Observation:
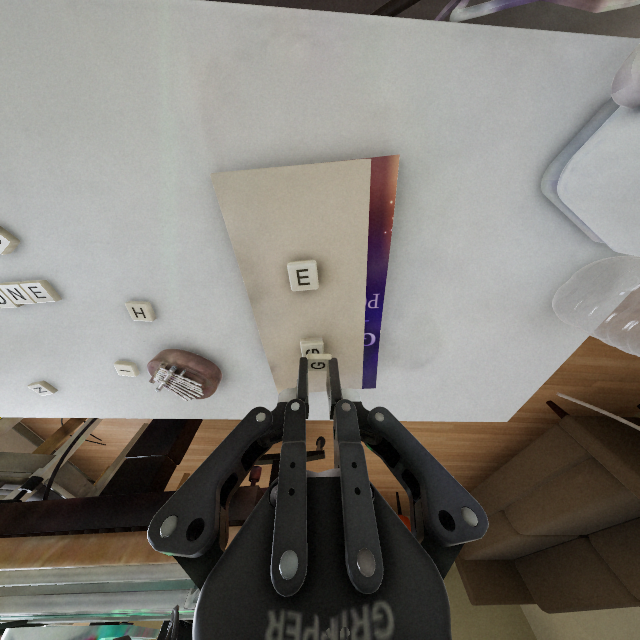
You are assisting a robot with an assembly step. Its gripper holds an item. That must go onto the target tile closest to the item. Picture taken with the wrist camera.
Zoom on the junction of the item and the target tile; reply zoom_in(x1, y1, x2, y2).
zoom_in(270, 300, 370, 400)
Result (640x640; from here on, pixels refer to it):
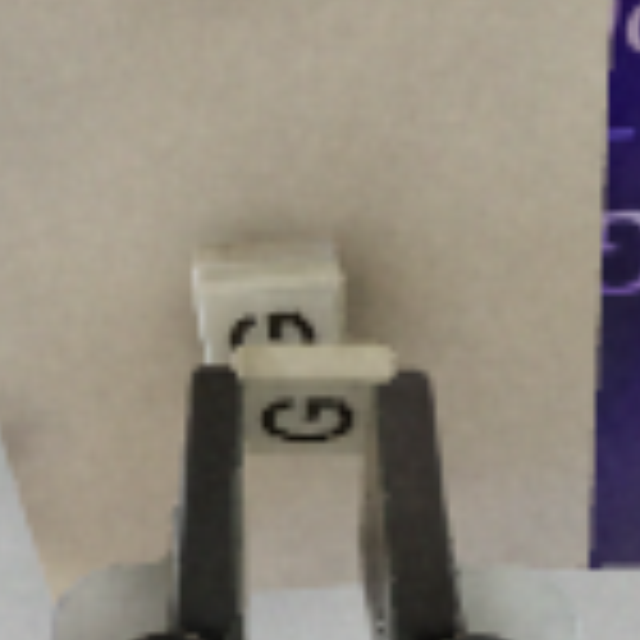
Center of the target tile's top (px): (274, 345)
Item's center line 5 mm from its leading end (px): (311, 420)
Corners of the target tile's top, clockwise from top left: (192, 294), (341, 283), (351, 393), (211, 403)
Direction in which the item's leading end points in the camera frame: [-0.02, -0.73, 0.68]
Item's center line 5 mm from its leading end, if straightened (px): (310, 414)
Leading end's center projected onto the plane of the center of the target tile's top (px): (309, 333)
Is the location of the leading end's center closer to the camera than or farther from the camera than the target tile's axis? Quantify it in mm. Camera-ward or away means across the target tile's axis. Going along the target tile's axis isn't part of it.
2.1 mm closer
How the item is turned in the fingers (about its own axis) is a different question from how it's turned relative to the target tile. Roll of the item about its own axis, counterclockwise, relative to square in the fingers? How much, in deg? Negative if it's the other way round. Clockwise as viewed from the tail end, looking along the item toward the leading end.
-1
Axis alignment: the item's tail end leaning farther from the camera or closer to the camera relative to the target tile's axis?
Farther
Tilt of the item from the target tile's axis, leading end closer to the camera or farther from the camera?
Closer
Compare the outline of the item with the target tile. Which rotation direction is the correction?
Counterclockwise
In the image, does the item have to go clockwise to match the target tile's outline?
No.
